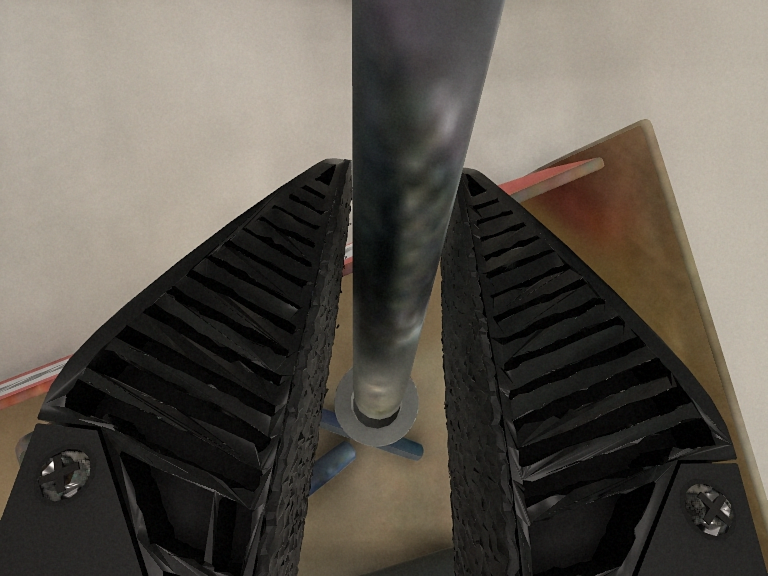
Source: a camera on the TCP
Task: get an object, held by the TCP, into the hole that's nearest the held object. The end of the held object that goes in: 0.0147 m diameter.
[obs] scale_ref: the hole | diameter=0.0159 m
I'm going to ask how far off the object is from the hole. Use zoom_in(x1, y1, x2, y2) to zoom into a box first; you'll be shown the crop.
zoom_in(300, 270, 500, 470)
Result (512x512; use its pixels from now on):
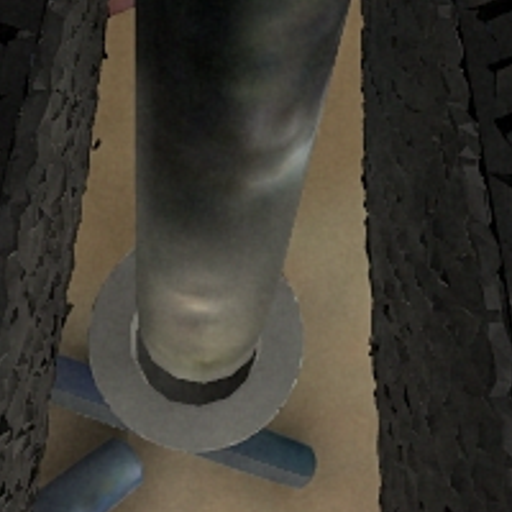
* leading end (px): (199, 326)
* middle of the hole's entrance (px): (196, 336)
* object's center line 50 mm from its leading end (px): (231, 70)
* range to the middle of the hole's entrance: 13.5 cm
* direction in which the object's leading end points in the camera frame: [-0.06, 0.59, 0.81]
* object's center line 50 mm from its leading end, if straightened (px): (199, 269)
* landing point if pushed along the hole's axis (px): (199, 333)
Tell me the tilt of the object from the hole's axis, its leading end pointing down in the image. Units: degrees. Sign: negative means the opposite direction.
17
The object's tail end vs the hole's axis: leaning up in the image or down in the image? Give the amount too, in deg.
up, 17°
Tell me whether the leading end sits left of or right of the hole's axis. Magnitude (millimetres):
0 mm
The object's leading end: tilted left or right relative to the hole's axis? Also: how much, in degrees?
left, 3°
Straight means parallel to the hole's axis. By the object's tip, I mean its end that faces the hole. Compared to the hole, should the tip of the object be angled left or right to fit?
Right.
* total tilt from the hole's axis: 18°
